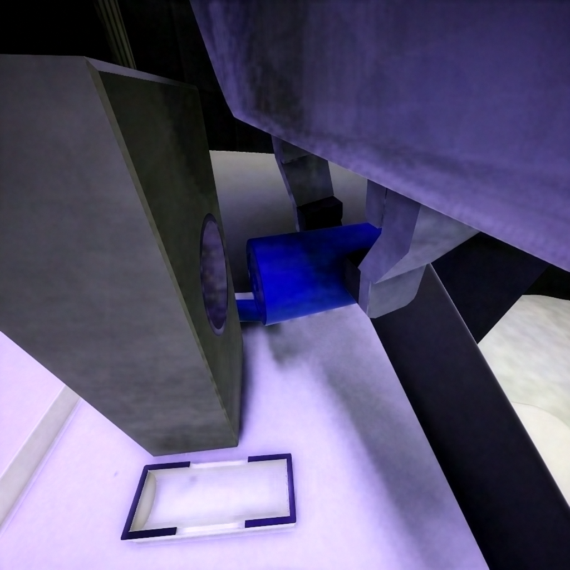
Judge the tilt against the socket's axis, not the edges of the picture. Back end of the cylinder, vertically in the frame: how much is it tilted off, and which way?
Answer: 7°, up
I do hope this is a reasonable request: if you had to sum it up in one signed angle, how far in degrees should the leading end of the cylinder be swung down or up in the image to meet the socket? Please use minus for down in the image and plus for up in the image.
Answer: +7°
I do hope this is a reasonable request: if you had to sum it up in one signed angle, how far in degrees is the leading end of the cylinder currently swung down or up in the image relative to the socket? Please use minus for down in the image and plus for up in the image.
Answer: -7°
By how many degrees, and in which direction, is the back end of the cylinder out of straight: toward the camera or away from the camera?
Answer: 10°, away from the camera
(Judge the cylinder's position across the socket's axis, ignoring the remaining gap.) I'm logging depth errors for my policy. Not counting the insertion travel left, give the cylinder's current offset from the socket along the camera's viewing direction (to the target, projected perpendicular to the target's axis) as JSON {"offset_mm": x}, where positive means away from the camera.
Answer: {"offset_mm": 9.2}
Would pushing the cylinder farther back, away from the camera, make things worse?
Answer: Yes
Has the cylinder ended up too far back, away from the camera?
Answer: Yes
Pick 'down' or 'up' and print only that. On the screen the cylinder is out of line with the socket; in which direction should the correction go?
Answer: up
